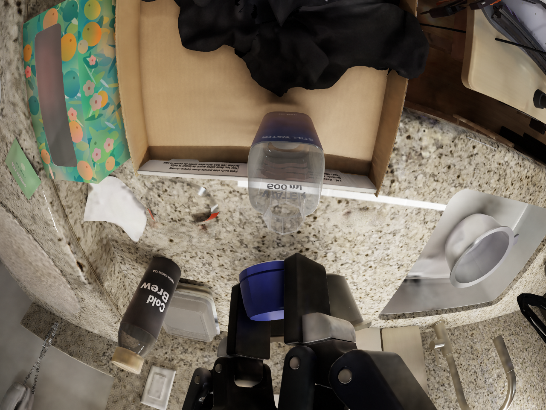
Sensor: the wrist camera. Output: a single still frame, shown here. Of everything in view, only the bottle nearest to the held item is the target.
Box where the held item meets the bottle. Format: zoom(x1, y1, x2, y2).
zoom(190, 170, 380, 360)
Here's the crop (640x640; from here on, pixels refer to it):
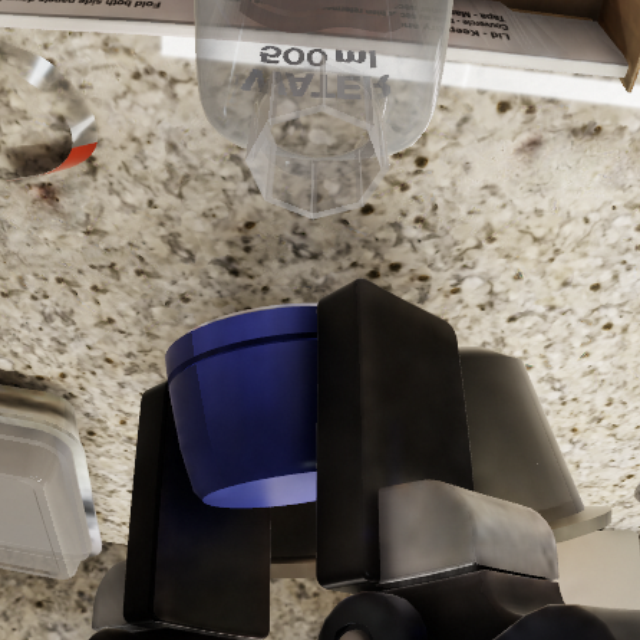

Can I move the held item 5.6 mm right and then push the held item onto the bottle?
No. Tilt the held item's tail end 11 degrees left and 20 degrees toward the camera, pivoting on its leading end. Then make that move, and guide it straight on.
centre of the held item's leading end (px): x=273, y=344
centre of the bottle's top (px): x=317, y=165
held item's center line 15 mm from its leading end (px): x=288, y=445
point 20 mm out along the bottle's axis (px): x=316, y=240
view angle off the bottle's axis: 37 degrees
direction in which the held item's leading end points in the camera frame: [-0.13, -0.81, 0.58]

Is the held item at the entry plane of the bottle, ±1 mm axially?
no
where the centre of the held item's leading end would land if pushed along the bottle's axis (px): x=286, y=167
